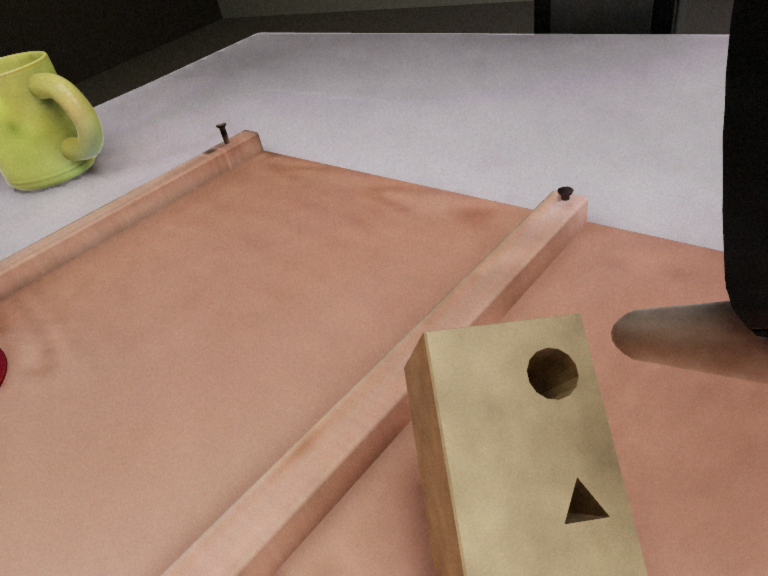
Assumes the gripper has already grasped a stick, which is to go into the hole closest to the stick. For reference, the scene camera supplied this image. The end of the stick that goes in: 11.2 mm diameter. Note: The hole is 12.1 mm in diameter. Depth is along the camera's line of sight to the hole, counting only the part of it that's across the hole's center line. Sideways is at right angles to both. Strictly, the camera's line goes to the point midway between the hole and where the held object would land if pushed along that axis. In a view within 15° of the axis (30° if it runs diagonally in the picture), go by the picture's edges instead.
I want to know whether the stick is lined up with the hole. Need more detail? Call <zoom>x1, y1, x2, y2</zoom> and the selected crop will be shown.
<zoom>428, 150, 768, 490</zoom>
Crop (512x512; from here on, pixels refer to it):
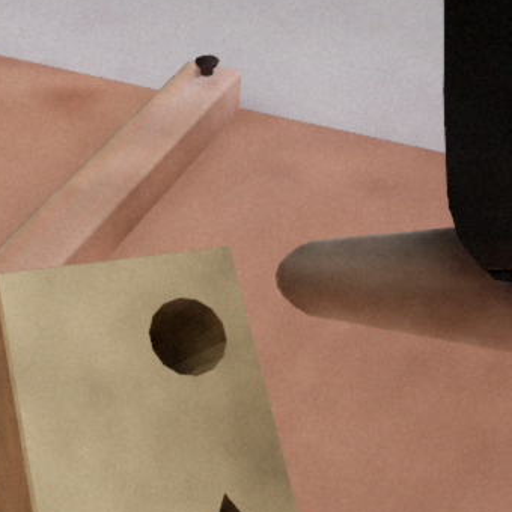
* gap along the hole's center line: 32 mm
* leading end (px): [300, 277]
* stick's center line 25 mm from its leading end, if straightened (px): [428, 209]
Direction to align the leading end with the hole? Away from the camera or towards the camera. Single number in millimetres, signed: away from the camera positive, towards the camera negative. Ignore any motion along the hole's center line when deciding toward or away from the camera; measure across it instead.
-3
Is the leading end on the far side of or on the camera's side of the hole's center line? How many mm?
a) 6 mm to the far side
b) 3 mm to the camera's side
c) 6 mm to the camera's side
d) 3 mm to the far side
d
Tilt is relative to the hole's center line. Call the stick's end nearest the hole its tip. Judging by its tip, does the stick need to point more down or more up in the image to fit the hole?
down
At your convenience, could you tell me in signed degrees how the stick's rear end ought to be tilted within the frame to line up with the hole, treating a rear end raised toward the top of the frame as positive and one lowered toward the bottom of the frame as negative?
+16°
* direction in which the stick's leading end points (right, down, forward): [-0.12, 0.06, 0.99]
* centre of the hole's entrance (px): [187, 336]
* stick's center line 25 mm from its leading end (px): [449, 284]
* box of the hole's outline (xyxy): [149, 297, 226, 376]
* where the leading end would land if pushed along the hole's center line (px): [202, 330]
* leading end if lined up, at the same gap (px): [281, 285]
